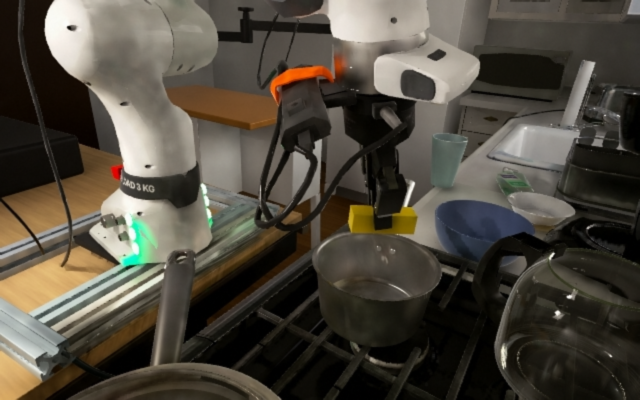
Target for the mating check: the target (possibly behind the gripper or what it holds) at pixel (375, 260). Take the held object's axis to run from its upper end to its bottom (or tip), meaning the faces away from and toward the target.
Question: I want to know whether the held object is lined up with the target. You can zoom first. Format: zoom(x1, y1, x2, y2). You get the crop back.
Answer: zoom(230, 140, 460, 370)
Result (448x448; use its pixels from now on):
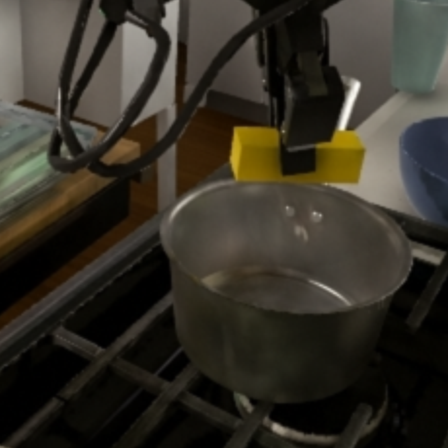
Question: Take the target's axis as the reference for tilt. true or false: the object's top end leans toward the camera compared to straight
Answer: true
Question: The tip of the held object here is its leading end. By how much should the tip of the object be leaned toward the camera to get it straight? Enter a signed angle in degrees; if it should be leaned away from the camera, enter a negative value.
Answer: 2°
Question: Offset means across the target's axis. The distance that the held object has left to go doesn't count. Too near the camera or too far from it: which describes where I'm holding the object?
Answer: Too far from it.
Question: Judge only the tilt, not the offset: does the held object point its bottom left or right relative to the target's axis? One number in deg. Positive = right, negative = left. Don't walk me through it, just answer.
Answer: -3
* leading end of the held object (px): [293, 172]
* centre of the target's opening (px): [283, 234]
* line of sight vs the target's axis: 58°
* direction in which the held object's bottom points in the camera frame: [-0.08, 0.89, 0.44]
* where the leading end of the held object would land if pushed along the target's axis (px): [289, 204]
